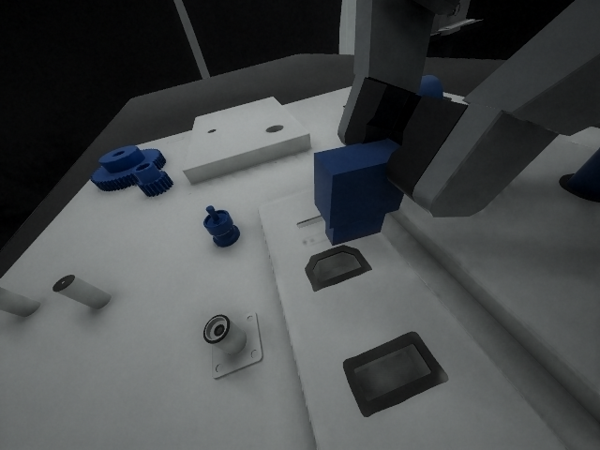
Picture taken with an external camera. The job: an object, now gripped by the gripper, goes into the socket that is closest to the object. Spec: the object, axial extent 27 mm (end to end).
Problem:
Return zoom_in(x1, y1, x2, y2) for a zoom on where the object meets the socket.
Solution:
zoom_in(200, 110, 400, 310)
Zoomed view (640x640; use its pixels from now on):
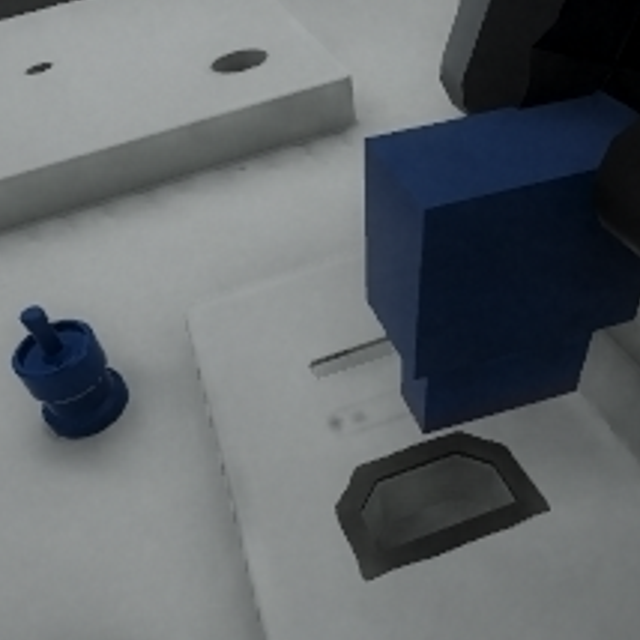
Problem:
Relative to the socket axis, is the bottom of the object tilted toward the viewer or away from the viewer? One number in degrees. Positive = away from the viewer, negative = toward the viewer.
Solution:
-2.6
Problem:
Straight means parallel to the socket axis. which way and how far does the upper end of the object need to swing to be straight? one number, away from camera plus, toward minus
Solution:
-2.6°
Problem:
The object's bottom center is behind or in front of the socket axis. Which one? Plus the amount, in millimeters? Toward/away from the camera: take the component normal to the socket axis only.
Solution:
1.6 mm behind
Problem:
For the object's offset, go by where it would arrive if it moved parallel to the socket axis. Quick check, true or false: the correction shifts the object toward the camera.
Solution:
True
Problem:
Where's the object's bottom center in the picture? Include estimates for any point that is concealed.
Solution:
(483, 386)
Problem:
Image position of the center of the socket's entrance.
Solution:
(432, 494)
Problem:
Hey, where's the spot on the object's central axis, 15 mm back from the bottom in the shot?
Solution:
(501, 269)
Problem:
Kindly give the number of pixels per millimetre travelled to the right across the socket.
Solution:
8.0
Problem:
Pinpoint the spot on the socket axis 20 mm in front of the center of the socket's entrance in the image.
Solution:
(425, 389)
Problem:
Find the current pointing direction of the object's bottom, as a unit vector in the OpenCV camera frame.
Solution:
[0.07, 0.72, 0.69]
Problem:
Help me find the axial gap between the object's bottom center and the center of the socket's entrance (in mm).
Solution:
18.6
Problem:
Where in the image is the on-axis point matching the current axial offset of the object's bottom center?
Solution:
(425, 398)
